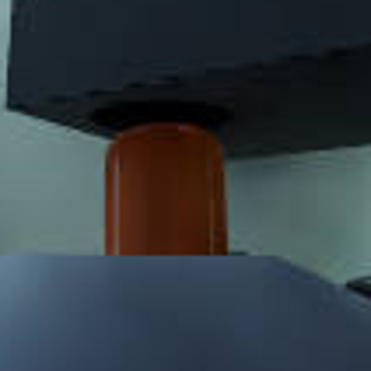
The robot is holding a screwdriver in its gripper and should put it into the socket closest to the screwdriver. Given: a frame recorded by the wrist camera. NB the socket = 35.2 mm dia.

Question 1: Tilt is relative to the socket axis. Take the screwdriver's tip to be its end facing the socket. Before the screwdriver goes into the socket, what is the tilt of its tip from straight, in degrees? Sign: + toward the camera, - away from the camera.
-11.2°
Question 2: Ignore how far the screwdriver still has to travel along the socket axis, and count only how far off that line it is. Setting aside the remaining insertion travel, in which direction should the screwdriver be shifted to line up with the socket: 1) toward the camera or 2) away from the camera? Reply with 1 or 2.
1
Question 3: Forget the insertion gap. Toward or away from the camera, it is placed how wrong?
Too far away from the camera
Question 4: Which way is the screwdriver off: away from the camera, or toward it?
away
